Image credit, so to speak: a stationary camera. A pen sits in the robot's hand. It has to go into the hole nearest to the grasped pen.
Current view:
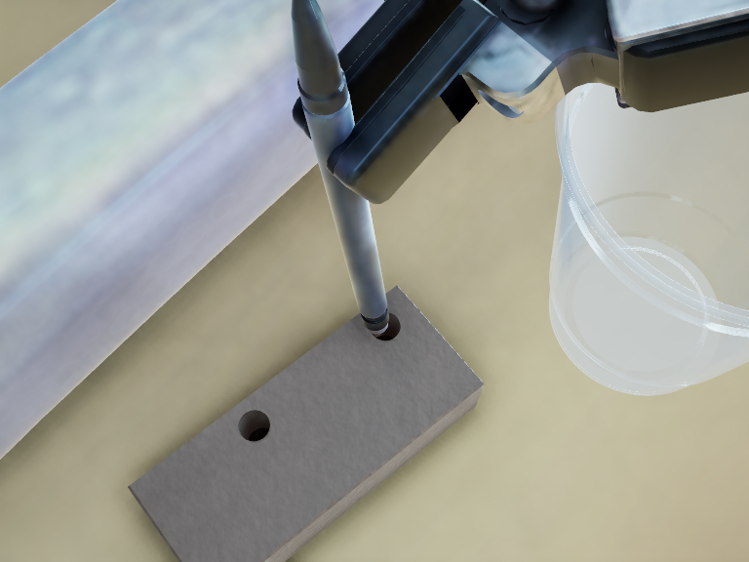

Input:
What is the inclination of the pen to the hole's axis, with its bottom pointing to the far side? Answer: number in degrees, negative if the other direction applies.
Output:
+2
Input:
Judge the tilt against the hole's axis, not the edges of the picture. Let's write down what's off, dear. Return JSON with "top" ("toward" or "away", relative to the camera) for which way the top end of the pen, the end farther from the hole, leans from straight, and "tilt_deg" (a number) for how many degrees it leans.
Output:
{"top": "toward", "tilt_deg": 2}
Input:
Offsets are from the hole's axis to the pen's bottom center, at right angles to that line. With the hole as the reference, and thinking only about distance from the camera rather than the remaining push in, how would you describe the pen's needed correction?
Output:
Further from the camera
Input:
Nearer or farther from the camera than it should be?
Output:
nearer
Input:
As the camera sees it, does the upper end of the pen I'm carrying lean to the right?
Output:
No
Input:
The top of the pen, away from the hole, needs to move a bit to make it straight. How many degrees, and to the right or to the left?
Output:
4° to the right
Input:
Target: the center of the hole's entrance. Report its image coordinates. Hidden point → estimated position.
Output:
(385, 326)
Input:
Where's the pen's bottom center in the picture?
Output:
(377, 324)
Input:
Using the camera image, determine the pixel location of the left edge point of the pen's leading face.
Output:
(365, 324)
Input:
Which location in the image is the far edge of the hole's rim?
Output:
(385, 311)
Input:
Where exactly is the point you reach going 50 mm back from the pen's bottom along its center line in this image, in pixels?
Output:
(361, 258)
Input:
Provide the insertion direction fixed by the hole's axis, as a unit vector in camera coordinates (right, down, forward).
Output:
[0.00, 0.39, 0.92]
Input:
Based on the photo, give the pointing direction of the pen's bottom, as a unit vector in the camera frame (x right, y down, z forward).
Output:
[0.07, 0.35, 0.93]
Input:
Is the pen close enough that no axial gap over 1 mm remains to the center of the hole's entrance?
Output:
no
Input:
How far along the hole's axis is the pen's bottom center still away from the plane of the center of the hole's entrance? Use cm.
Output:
0.85 cm
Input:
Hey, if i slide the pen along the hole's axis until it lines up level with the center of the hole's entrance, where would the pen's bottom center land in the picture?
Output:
(377, 334)
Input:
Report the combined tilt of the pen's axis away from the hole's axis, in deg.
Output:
5°
